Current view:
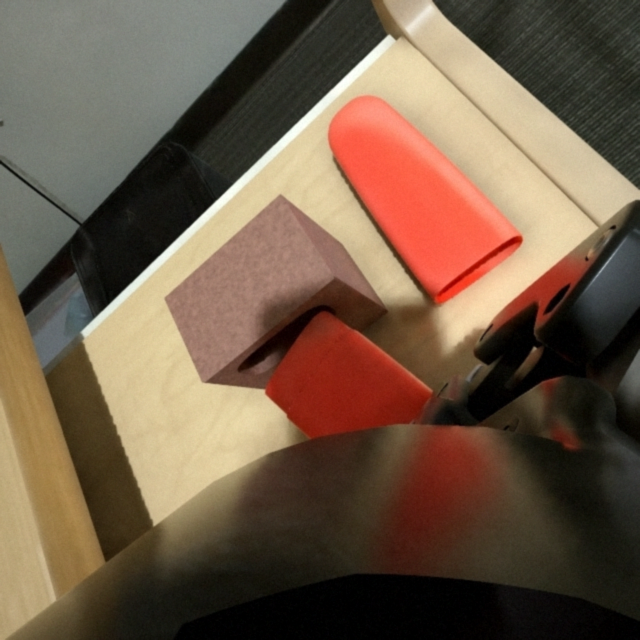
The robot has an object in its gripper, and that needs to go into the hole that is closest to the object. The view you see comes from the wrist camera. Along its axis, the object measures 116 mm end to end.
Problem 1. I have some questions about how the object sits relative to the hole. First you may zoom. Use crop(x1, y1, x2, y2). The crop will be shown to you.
crop(190, 250, 450, 510)
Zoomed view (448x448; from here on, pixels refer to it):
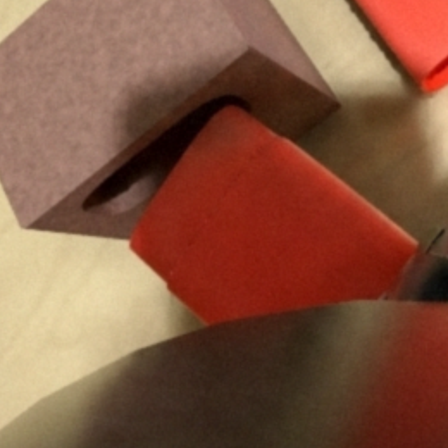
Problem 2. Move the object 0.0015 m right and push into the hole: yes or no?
No. That move goes the wrong way. Tilt the object's back end 18° left and 3° to the far side, pivoting on its leading end. Shift the object 0.0015 m left. Then slide it straight in.
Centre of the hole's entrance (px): (167, 158)
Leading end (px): (186, 178)
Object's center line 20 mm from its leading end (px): (250, 232)
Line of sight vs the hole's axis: 66°
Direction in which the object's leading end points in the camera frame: [-0.72, -0.56, 0.41]
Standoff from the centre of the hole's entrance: 0.0068 m
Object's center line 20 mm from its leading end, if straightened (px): (228, 252)
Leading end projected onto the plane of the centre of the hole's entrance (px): (172, 154)
